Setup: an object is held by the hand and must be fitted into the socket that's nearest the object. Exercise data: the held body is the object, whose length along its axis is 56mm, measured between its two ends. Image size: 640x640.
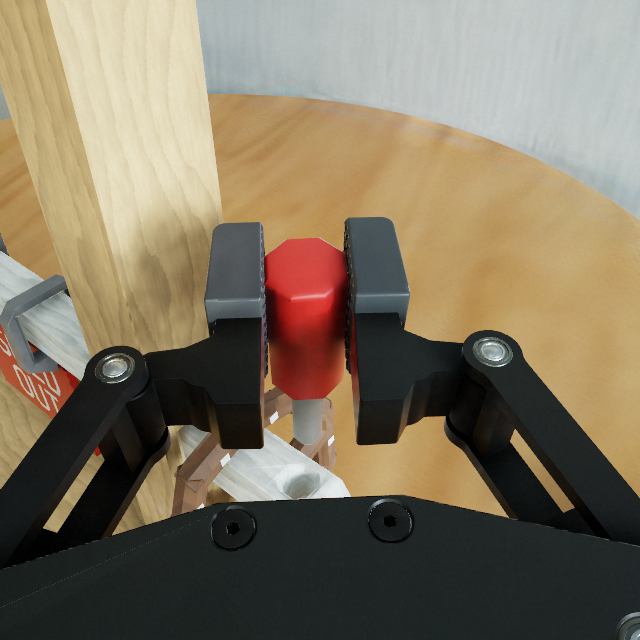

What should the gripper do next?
Swing the object's top 11° to the far side, pivoting on its bottom. Shift the object 2.4 mm left and 4.9 mm to the near side. Then push it straight in.

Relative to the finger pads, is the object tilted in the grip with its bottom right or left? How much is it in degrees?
1° left

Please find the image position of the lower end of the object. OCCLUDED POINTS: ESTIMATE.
[307, 439]

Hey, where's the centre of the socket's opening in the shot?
[298, 481]

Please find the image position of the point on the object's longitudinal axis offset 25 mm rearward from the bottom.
[306, 376]

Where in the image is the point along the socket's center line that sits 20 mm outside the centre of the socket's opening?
[294, 421]

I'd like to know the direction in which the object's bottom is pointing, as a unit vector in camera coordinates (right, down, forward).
[-0.01, 0.61, 0.79]

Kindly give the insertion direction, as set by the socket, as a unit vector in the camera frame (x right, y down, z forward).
[0.01, 0.75, 0.66]

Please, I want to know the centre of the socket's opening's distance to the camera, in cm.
15.2 cm

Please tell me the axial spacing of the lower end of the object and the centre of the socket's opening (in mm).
7.9

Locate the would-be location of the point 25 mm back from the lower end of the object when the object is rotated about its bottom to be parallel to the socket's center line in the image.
[304, 356]

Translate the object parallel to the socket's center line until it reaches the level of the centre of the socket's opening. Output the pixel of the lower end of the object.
[308, 462]

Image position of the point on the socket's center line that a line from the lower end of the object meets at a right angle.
[297, 459]
